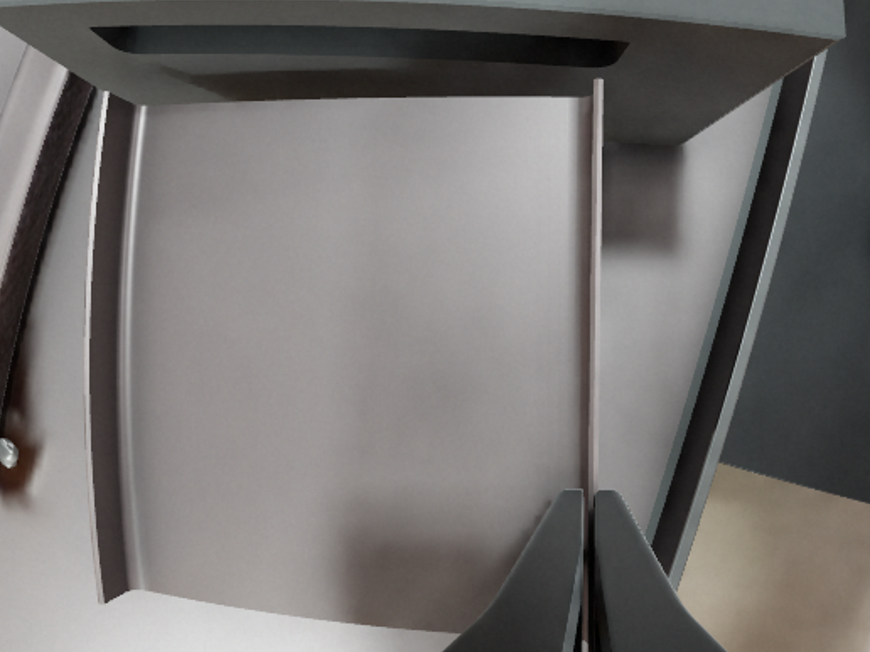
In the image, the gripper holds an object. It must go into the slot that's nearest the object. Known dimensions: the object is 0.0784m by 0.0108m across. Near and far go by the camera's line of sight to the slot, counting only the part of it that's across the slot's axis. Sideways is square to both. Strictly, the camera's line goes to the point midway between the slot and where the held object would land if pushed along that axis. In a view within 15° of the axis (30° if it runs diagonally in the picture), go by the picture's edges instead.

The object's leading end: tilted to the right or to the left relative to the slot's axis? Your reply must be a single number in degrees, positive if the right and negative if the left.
0.1
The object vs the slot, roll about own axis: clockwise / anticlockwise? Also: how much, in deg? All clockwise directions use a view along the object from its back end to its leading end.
anticlockwise, 10.2 degrees
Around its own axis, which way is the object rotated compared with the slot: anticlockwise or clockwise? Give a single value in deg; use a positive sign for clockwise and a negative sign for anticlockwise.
-10.2
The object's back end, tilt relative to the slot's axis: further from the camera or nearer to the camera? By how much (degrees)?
nearer, 1.2 degrees
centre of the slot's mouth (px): (351, 42)
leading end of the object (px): (336, 91)
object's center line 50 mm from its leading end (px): (323, 435)
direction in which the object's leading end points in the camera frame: [0.01, -0.99, 0.11]
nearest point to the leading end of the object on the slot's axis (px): (346, 91)
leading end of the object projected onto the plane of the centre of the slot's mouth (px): (341, 42)
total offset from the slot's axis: 2 mm
